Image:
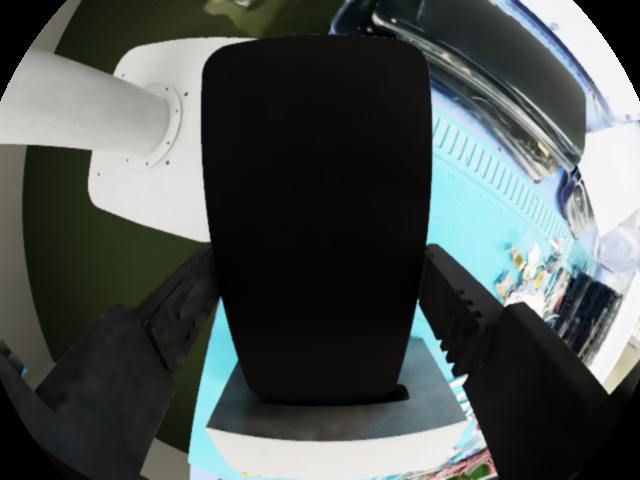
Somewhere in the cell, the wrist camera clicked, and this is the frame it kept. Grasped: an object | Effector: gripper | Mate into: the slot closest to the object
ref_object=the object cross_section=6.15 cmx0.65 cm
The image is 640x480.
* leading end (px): (321, 395)
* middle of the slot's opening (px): (333, 397)
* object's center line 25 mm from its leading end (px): (320, 357)
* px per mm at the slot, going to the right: 2.3
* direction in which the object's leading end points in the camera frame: [0.02, 0.95, 0.31]
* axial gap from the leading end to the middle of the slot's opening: 1.6 mm
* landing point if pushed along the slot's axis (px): (321, 398)
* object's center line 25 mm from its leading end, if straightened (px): (319, 352)
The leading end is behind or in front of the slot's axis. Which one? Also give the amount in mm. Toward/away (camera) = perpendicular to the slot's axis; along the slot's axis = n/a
in front, 0.4 mm
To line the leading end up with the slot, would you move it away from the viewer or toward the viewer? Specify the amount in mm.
away, 0.4 mm
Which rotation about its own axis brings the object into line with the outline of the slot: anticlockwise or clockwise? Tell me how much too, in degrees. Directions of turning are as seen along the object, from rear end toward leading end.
clockwise, 1 degree
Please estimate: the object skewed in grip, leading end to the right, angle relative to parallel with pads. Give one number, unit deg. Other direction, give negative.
0
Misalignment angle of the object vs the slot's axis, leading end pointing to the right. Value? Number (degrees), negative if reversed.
-1
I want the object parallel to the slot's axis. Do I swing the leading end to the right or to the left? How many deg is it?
right, 1 degree
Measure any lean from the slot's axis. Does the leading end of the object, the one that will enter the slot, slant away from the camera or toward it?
away
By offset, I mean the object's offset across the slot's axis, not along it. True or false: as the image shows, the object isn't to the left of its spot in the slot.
False
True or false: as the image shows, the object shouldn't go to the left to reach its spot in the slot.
True
